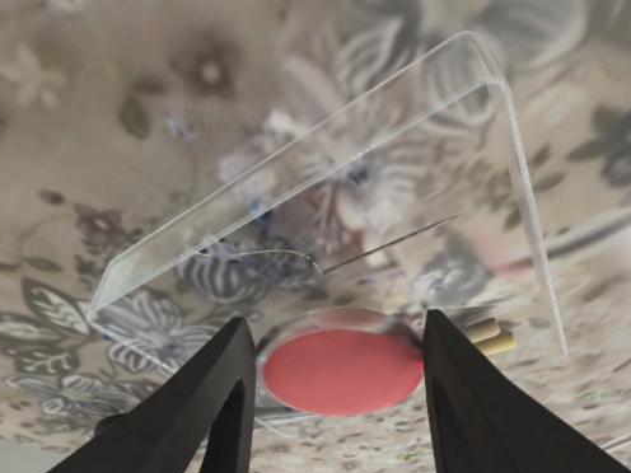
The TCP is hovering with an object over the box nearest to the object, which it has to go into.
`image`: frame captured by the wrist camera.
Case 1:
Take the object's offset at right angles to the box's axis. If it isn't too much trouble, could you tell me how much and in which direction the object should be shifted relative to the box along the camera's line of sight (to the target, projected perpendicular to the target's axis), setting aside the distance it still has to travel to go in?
7 mm toward the camera
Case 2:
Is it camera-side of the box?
No.
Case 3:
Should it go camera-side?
Yes.
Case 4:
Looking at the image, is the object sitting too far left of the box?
Yes
